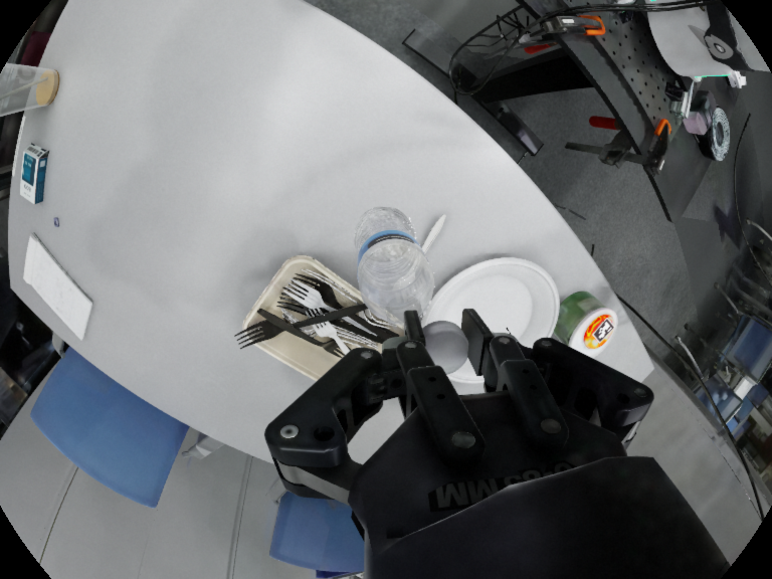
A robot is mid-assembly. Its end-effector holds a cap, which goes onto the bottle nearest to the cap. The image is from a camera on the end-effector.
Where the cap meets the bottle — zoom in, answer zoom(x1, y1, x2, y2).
zoom(370, 270, 490, 390)
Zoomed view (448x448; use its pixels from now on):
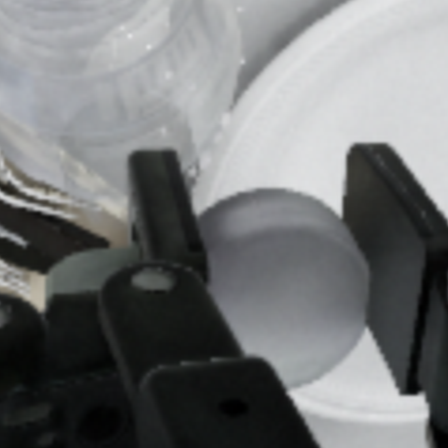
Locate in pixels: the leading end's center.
(259, 272)
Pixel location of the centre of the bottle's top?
(132, 176)
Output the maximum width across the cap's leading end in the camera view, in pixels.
196
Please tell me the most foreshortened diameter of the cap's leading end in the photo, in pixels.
162
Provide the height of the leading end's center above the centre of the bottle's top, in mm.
35.8
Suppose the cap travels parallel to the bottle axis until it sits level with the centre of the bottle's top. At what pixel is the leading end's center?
(212, 148)
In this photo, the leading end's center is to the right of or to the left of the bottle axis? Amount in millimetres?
15.0 mm right
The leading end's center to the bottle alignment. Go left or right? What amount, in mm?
15.0 mm left
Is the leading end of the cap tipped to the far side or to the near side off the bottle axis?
Far side
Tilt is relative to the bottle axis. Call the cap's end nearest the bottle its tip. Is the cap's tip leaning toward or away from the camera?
It's leaning away from the camera.
